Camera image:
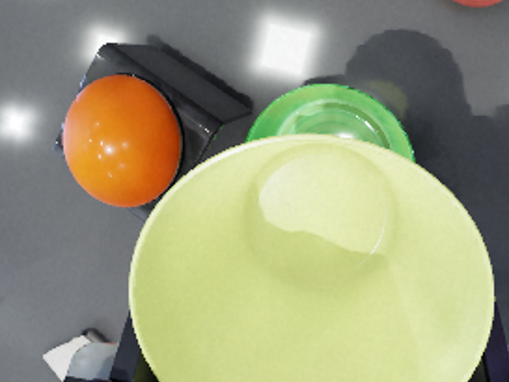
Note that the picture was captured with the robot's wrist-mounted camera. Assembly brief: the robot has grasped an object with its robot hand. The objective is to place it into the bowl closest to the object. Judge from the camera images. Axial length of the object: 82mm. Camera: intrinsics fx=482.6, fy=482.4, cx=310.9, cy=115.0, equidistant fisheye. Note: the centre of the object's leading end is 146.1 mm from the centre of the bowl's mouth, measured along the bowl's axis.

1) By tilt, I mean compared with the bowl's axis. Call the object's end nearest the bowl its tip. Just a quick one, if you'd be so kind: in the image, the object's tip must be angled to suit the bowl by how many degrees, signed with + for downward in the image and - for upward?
-2°
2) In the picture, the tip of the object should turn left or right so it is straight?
right
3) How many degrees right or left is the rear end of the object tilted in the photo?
7° right.
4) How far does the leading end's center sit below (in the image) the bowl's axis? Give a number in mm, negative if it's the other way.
-15
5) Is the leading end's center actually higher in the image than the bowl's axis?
Yes
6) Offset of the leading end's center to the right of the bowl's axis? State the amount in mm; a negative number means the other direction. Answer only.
17
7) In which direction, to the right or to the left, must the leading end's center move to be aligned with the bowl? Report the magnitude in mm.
Left, 17 mm
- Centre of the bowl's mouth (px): (326, 172)
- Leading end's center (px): (319, 217)
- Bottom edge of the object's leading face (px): (319, 283)
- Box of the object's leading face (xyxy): [248, 145, 391, 283]
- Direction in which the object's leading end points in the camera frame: [0.04, -0.06, 1.00]
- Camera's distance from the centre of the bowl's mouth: 32.4 cm
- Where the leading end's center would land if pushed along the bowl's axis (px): (351, 151)
